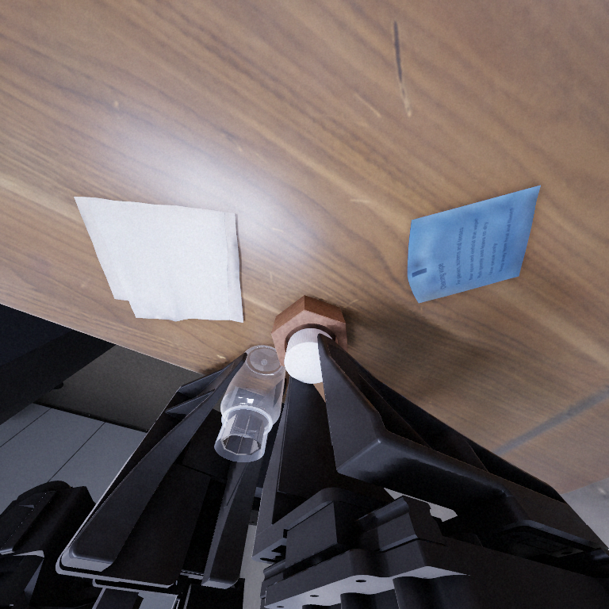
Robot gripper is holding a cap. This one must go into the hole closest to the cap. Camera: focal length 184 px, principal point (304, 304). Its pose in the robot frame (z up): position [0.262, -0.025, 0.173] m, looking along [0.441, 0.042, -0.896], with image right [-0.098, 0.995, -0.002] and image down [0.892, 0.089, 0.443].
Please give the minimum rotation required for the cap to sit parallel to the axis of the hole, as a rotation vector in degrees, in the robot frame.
[-4, 2, 0]

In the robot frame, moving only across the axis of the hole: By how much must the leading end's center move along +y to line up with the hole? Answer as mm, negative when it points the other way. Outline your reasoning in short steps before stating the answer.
Move right ≈ -0.1 mm, along [-0.15, 0.99, 0.00]
Move to the far side ≈ 0.0 mm, along [0.99, 0.15, 0.00]
y: -0.1 × 0.99 + 0.0 × 0.15 = -0.1 mm
=> -0.1

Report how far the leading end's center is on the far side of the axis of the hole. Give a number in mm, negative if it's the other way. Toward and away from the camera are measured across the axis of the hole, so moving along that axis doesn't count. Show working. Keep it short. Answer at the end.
Leading end at (311, 348), hole at (311, 346)
Gap along the axis ≈ 2.6 mm
Pushed straight in, it lands at (311, 346)
Its miss has a component of 0.0 px to the near side
Scale that way ≈ 1.0 px/mm
Offset = 0.0 / 1.0 = 0.0 mm
=> 0.0

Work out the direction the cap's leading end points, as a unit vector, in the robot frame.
[0.03, 0.06, -1.00]
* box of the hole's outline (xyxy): [284, 323, 337, 366]
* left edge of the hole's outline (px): (284, 347)
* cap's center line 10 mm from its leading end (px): (310, 356)
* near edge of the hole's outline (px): (310, 323)
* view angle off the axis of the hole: 39°
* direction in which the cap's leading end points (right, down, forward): [0.06, -0.41, 0.91]
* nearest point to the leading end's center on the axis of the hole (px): (311, 348)
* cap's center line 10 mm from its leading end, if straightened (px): (311, 357)
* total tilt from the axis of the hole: 4°
